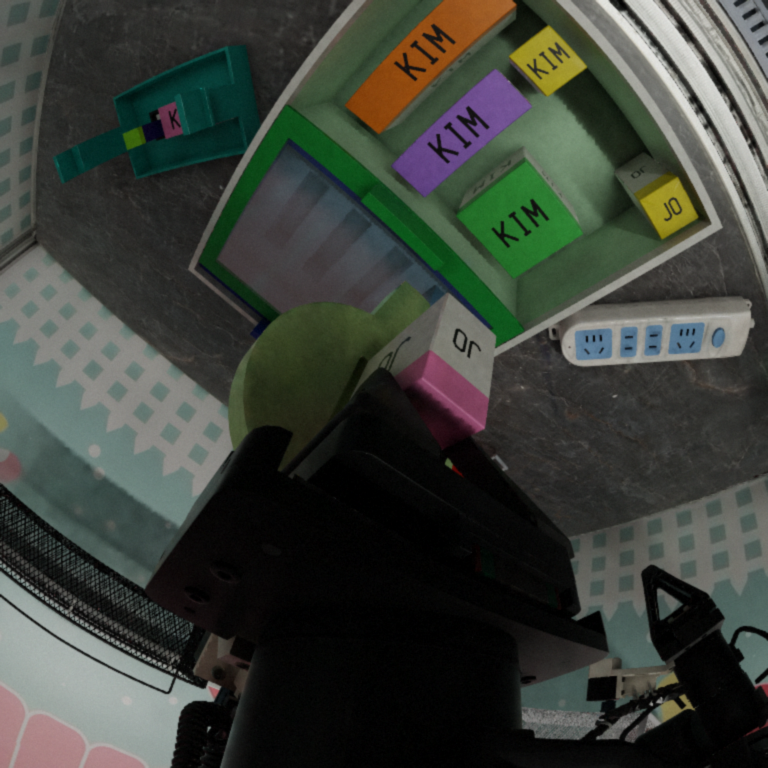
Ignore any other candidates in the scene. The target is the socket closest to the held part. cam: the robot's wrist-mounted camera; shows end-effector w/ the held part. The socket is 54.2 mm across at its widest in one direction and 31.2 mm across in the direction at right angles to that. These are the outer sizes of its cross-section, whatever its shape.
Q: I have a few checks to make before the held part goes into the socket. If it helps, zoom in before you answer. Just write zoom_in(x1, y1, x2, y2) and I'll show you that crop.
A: zoom_in(290, 360, 560, 630)
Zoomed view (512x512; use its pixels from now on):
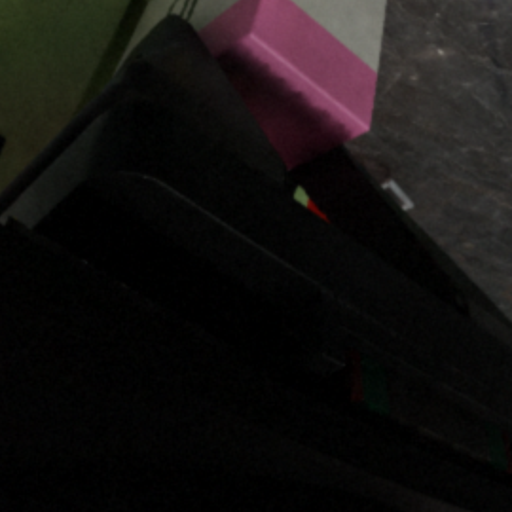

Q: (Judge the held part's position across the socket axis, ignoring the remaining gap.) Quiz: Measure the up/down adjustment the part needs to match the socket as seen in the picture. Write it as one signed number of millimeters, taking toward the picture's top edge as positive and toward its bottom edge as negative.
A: +3.5 mm
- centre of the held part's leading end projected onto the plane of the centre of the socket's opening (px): (153, 110)

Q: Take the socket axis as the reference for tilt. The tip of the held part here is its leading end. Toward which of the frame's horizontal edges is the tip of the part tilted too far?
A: Toward the bottom edge

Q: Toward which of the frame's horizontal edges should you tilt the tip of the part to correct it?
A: Toward the top edge
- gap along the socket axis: 3.7 mm

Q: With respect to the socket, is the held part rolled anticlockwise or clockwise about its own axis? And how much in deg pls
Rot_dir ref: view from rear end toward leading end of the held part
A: 0 degrees
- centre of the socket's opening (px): (146, 99)
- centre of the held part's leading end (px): (162, 106)
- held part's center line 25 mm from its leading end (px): (224, 63)

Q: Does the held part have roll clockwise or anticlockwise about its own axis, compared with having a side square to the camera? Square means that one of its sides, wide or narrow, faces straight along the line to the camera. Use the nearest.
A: anticlockwise
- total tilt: 5 degrees
